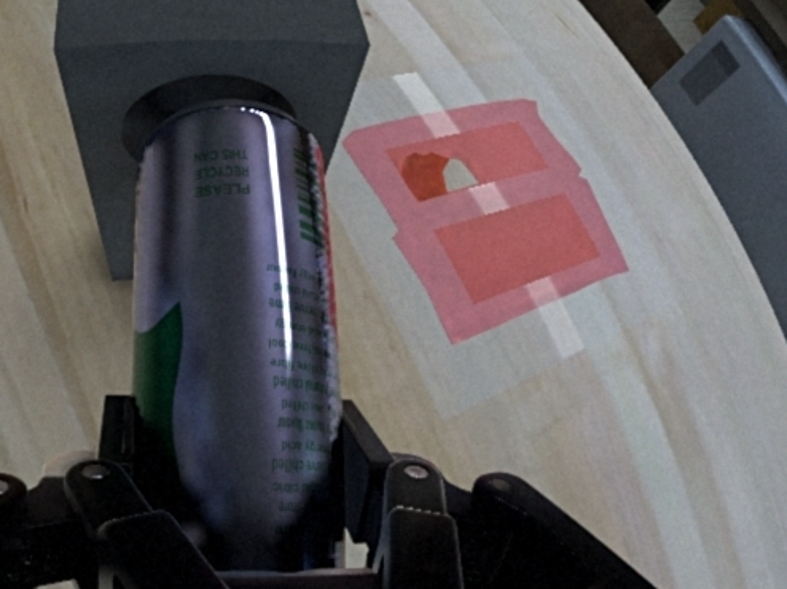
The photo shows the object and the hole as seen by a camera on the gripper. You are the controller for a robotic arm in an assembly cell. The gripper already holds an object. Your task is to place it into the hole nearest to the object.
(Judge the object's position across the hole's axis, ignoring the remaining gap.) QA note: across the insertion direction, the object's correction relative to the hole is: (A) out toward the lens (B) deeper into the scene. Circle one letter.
B

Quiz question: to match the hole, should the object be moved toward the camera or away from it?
Away from it

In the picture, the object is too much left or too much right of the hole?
Too much right

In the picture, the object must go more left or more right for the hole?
More left

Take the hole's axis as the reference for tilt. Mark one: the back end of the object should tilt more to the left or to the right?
right

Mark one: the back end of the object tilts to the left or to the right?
left

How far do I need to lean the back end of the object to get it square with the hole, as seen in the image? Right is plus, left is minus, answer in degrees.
3°
